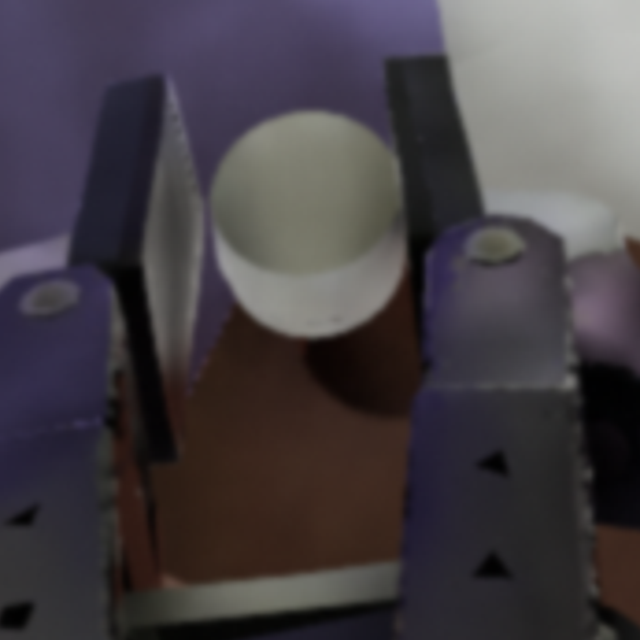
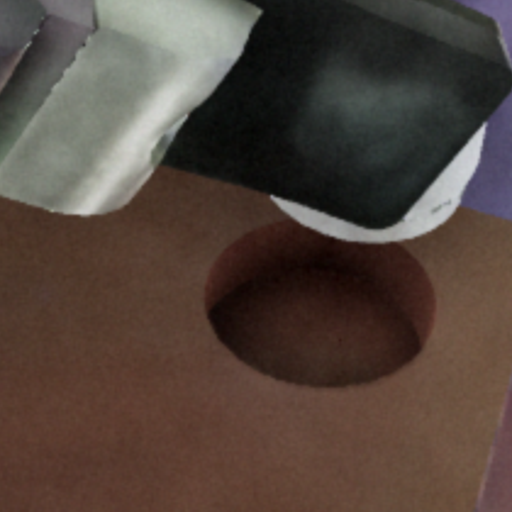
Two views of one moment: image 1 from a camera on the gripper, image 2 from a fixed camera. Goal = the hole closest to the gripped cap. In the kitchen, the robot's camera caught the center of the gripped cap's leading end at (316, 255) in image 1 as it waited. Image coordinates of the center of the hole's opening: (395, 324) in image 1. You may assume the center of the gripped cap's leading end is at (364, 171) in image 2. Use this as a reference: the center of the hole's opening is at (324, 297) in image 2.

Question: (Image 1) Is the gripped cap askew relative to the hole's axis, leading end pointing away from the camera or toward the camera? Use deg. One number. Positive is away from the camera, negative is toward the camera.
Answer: 1
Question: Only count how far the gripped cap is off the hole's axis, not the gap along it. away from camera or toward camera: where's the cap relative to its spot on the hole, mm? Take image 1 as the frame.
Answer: away from camera, 4 mm
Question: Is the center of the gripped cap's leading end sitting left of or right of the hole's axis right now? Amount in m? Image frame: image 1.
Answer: Left, 0.008 m
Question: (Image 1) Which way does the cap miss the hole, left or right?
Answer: left
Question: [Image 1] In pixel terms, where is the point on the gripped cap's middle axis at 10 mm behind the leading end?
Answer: (308, 207)
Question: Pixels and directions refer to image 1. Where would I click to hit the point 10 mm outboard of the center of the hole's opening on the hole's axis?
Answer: (391, 277)
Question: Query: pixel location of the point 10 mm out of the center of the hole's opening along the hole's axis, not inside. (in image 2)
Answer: (338, 229)
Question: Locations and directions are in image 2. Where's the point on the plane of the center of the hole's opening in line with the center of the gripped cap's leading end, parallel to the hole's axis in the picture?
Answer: (350, 237)
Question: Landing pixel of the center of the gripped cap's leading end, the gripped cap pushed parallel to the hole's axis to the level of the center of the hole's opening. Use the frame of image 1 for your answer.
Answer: (322, 300)
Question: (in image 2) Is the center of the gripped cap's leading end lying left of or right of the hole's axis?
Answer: Right
